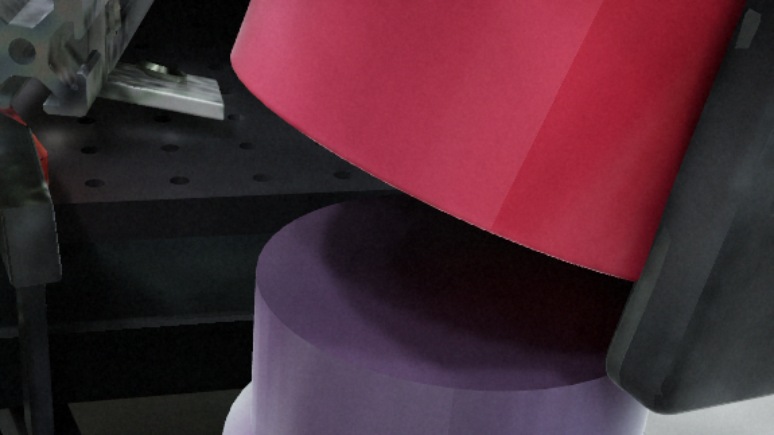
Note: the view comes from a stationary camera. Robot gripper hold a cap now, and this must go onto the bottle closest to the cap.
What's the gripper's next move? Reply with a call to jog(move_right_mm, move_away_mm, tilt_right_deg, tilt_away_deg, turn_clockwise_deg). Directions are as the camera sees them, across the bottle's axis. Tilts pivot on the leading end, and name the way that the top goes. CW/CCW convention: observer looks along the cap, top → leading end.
jog(0.1, -1.1, -18, -11, 0)
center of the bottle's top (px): (459, 276)
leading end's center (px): (474, 157)
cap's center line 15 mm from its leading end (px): (543, 13)
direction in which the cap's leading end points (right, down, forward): [-0.36, 0.86, 0.36]
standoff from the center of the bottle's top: 12.9 mm
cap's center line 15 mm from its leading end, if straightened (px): (494, 7)
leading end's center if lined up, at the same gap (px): (474, 161)
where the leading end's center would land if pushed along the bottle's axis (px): (459, 271)
